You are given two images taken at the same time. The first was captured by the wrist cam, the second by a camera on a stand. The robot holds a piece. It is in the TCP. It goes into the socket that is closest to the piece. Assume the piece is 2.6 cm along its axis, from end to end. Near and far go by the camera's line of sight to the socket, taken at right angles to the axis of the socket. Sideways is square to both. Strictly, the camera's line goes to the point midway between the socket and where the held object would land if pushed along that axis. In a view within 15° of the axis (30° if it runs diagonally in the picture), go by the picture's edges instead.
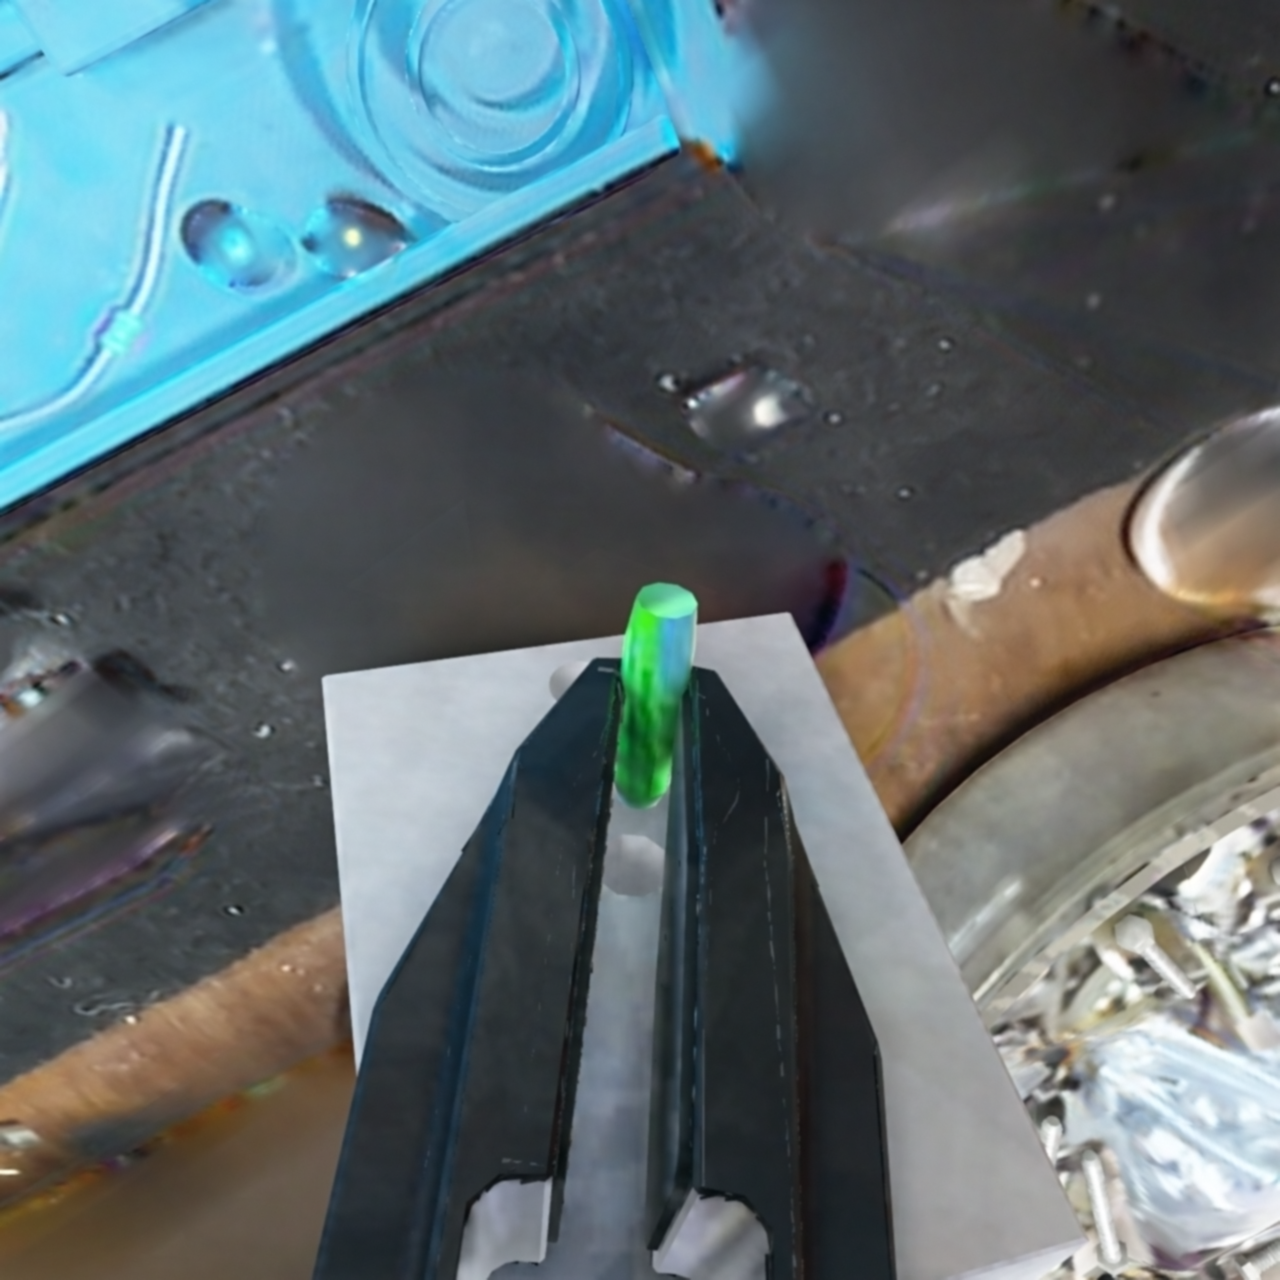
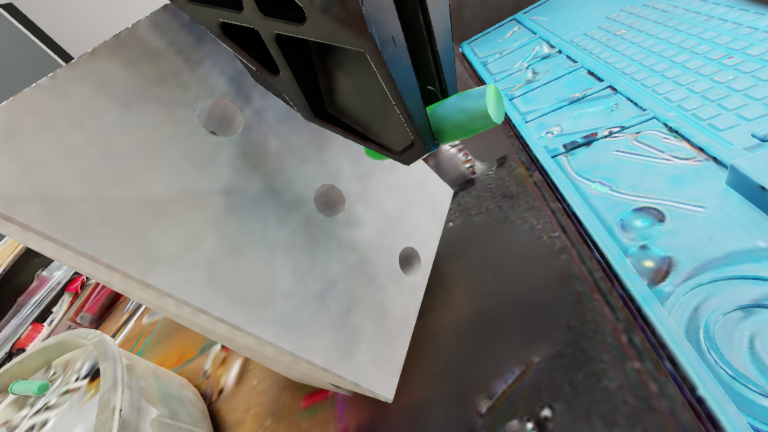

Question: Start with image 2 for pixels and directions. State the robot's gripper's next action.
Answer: Tilt the piece's back end 10° toward the top of the picture, pivoting on its leading end. Shift the piece 4.9 mm toward the bottom of the picture. Then slide it straight in.
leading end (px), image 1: (638, 793)
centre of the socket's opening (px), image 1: (632, 865)
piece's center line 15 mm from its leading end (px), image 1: (656, 690)
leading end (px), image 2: (372, 148)
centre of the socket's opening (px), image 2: (330, 200)
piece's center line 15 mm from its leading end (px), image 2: (431, 127)
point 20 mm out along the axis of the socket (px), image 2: (376, 174)
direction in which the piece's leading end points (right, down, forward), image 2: [-0.69, 0.08, 0.72]
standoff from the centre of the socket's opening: 23.0 mm
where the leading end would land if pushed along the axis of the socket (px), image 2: (320, 184)
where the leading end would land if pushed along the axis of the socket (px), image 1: (624, 898)

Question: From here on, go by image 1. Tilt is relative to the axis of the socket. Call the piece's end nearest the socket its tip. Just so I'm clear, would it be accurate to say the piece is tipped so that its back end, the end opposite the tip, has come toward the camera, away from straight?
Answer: No

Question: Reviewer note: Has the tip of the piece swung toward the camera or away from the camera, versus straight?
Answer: The tip has swung 10° toward the camera.
